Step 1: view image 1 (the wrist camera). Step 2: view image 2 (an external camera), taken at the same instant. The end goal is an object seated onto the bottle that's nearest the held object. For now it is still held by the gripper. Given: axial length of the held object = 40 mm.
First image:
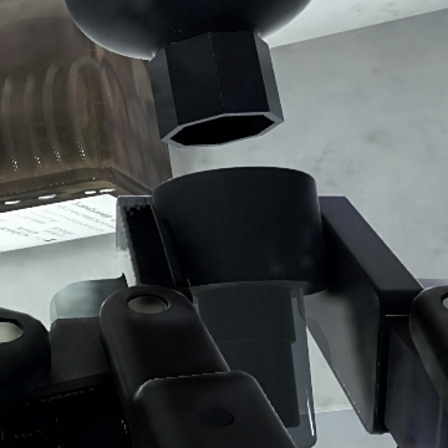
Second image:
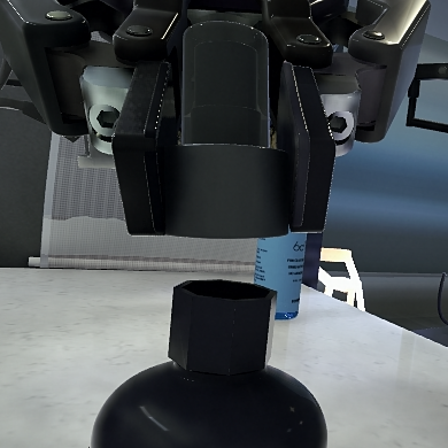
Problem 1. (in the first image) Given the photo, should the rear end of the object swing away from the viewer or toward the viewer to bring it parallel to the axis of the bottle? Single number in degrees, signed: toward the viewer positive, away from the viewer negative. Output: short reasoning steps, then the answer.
If it were straight, the object would be seen about 79° from end-on
It's seen about 76° from end-on
Its rear end leans 79 - 76 = 3° toward the viewer, so its leading end points away from the viewer
Answer: -3
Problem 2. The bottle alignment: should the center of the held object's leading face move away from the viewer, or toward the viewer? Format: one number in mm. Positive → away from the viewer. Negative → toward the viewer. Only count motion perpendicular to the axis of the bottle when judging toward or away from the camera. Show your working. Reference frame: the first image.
The first image: leading end at (232, 186), bottle at (221, 130)
The second image: leading end at (226, 234), bottle at (226, 289)
Let g be the gap along the axis, d the offset away from the first image's camera, and s the offset to the right in the first image
s ≈ 0.1 mm
In the first image it looks 9.2 mm out along the axis: 0.97 g + 0.25 d = 9.2
In the second image it looks 11.3 mm out along the axis: 0.98 g - 0.2 d + 0.05 s = 11.3
Solving: g = 10.6 mm, d = -4.4 mm
Answer: 4.4
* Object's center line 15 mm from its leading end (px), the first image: (242, 279)
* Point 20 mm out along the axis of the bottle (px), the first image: (243, 247)
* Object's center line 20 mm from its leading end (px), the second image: (226, 136)
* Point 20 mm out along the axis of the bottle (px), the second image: (235, 190)
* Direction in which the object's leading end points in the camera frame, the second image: [-0.02, 1.00, 0.10]
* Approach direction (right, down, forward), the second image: [-0.11, 0.99, 0.10]
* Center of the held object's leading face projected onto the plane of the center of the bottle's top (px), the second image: (221, 284)
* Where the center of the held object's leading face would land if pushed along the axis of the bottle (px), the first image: (220, 123)
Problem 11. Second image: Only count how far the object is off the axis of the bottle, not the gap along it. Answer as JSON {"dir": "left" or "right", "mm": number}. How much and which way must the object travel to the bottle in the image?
{"dir": "right", "mm": 1.1}
